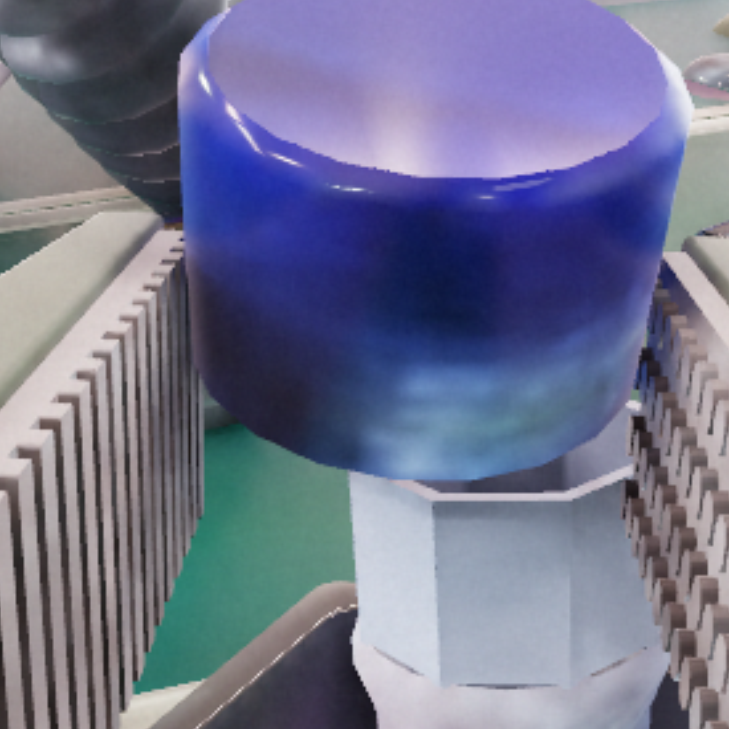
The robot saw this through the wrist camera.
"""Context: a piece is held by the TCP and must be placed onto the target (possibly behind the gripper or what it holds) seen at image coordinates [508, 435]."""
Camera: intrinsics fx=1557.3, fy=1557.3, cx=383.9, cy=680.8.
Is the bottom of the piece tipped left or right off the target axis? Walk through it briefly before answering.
Bottom at (414, 335)
20 mm back along its center line: (436, 83)
If it were straight, that would be at (401, 56)
The difference has a component of 35.0 px right
At about 14.7 px/mm, that's 35.0 / 14.7 = 2.4 mm
Its upper end leans asin(2.4 / 20) = 7° that way, so its bottom points left
Answer: left
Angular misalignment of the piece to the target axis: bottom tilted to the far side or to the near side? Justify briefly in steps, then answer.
If it were straight, the piece would be seen about 71° from end-on
It's seen about 55° from end-on
Its upper end leans 71 - 55 = 16° to the near side, so its bottom points to the far side
Answer: far side
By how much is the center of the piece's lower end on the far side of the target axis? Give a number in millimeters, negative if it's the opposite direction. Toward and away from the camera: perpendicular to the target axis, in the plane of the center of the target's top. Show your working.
Bottom at (414, 335), target at (508, 435)
Gap along the axis ≈ 13.9 mm
Pushed straight on, it lands at (421, 502)
Its miss has a component of 62.9 px to the near side
Scale that way ≈ 4.75 px/mm
Offset = 62.9 / 4.75 = 13.2 mm
Answer: -13.2
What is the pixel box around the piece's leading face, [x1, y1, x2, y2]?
[188, 215, 637, 480]
